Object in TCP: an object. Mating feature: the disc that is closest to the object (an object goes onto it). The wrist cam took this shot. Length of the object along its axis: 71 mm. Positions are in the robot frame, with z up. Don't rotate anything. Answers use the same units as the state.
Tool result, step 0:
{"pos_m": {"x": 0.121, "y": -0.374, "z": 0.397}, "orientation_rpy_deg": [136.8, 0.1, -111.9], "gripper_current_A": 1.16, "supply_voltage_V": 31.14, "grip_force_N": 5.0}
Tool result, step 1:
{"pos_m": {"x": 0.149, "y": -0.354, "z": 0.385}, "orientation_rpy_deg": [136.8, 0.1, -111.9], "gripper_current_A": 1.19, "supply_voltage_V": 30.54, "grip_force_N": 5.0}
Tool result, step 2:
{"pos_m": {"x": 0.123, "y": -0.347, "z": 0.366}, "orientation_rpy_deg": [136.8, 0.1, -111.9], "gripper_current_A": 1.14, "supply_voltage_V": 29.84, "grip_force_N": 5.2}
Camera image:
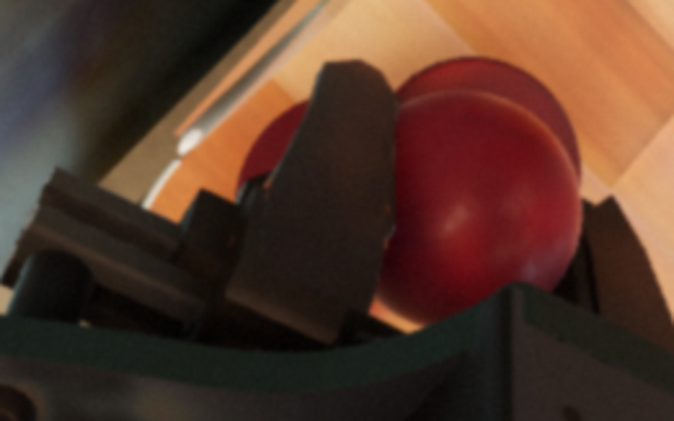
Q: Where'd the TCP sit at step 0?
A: {"x": 0.121, "y": -0.374, "z": 0.397}
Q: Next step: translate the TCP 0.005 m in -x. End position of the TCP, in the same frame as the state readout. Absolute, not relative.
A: {"x": 0.118, "y": -0.347, "z": 0.366}
